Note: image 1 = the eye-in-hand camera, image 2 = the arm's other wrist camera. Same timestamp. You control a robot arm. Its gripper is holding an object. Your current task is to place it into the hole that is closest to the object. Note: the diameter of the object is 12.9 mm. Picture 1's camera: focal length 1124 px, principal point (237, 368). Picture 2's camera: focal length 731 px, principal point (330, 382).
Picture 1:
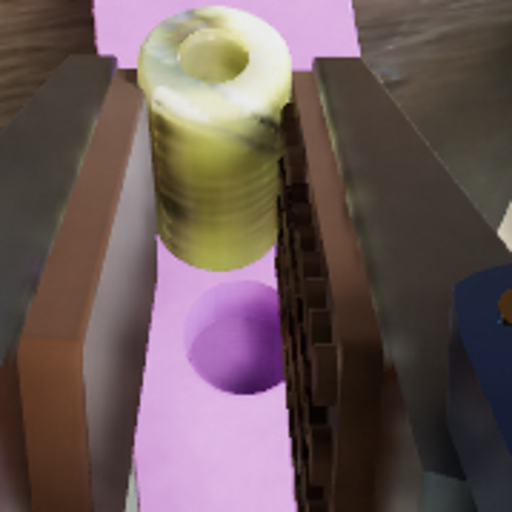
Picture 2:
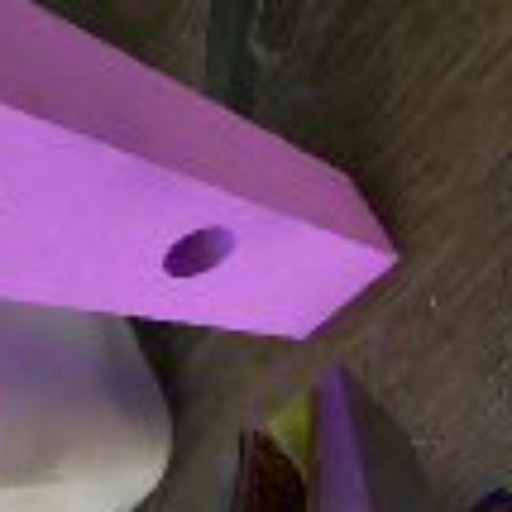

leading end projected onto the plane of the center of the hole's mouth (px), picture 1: (219, 349)
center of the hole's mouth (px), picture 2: (200, 252)
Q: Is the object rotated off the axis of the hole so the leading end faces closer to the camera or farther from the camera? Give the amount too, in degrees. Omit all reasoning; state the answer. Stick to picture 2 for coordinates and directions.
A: closer, 9.7 degrees
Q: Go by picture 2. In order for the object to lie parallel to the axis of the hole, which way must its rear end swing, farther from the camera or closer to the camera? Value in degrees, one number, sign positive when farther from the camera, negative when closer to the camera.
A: -9.7
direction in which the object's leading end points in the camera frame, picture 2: [-0.55, -0.82, 0.12]
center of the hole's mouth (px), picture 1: (243, 336)
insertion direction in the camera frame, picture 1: [-0.02, 0.31, 0.95]
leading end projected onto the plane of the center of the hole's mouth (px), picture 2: (206, 240)
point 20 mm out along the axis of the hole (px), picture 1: (247, 277)
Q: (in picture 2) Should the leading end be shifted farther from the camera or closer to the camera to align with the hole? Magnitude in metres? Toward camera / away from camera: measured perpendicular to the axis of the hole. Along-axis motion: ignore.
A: farther, 0.0029 m
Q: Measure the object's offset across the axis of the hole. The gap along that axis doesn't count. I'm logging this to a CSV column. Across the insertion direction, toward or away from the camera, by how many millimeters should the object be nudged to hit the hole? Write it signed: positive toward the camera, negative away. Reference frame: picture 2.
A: -2.9
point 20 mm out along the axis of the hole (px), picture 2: (243, 332)
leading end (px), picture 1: (219, 222)
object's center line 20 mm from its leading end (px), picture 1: (215, 80)
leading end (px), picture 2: (294, 402)
